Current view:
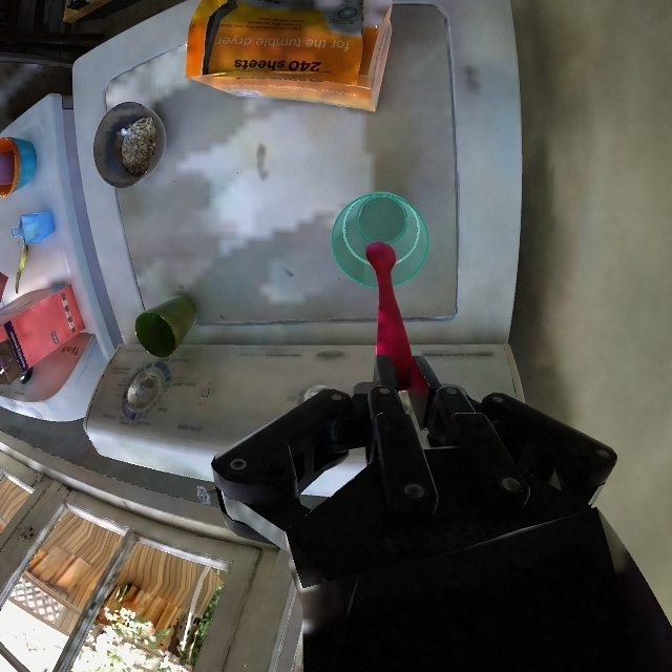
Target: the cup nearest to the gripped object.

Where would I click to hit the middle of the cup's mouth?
[380, 242]
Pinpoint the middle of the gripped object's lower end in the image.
[379, 242]
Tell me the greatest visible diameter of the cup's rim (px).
94
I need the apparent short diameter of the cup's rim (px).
90
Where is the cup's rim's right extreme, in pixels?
[426, 245]
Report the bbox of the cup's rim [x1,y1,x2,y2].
[333, 195, 426, 286]
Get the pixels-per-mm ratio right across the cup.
1.1
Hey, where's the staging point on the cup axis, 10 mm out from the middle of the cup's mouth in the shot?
[379, 244]
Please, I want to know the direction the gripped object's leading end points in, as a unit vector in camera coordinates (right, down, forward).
[0.05, -0.67, 0.74]
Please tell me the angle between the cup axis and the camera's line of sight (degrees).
12
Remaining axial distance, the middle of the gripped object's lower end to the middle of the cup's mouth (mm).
Unclear when looking along the axis: about 0 to 25 mm. A side view would settle it.
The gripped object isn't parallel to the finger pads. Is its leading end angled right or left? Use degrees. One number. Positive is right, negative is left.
+1
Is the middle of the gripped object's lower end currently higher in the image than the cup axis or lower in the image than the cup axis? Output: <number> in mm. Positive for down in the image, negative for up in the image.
0
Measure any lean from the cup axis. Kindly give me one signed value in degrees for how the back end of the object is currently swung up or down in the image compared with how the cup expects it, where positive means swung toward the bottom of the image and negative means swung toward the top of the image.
+14°
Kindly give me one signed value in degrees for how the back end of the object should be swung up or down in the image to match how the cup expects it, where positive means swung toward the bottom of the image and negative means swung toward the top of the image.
-14°
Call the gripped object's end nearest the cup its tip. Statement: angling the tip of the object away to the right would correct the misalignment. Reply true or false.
true
